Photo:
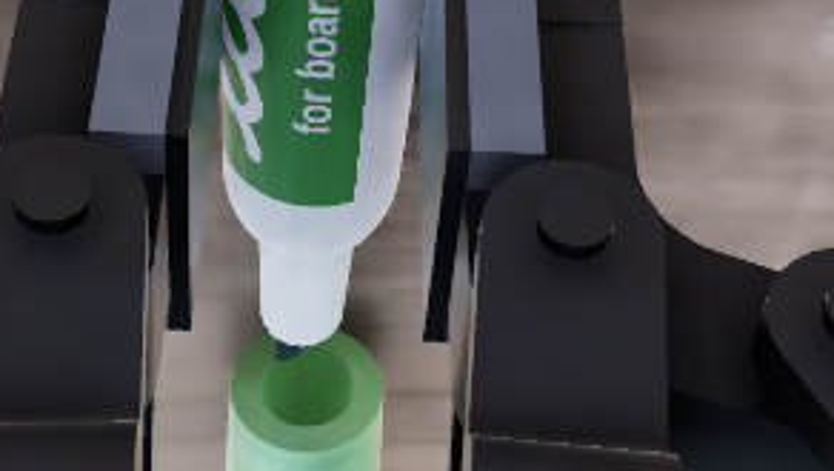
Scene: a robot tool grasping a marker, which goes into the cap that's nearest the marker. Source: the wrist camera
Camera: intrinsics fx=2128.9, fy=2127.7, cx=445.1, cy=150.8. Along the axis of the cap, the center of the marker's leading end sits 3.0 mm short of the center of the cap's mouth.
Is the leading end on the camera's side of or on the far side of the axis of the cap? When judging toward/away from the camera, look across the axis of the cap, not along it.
Far side

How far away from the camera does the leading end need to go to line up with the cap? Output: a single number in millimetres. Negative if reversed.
-1.9

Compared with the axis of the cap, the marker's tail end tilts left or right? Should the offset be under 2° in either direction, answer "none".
none

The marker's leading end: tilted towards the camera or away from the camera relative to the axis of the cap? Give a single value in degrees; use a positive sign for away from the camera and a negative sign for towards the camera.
0

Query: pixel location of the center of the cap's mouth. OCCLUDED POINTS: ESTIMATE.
[306, 386]

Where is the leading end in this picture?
[290, 354]

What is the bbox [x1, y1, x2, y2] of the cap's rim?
[260, 347, 353, 426]

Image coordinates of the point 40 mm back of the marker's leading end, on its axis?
[306, 101]

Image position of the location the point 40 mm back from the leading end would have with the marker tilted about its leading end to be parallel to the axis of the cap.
[298, 98]

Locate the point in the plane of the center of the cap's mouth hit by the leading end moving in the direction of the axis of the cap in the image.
[290, 370]

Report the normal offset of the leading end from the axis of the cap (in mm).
2.6 mm
